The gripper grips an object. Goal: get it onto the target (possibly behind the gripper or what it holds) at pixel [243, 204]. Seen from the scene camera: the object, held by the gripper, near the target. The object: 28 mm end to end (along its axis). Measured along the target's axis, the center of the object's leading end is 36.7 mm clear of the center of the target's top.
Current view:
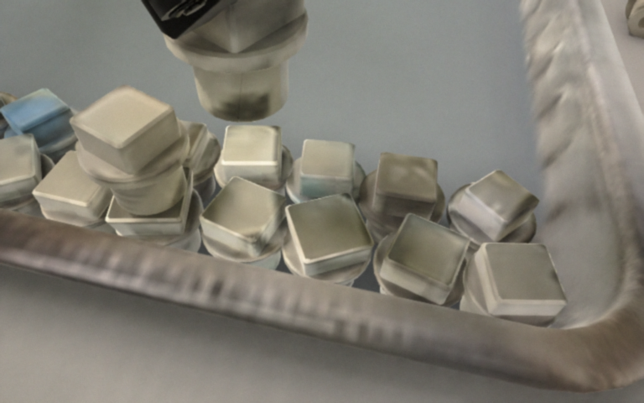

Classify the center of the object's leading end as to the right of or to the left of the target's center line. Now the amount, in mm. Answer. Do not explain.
3.9 mm right
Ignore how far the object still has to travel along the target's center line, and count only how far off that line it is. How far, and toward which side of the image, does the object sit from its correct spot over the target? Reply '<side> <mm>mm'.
right 3.9mm
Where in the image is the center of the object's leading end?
(244, 95)
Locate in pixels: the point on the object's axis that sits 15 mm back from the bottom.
(237, 34)
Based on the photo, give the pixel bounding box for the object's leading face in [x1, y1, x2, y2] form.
[199, 69, 288, 126]
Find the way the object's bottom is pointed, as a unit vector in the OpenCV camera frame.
[-0.05, 0.62, 0.78]
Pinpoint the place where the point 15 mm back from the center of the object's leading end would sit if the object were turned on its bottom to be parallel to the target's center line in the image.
(237, 32)
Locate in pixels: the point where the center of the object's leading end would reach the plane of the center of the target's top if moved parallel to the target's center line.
(256, 202)
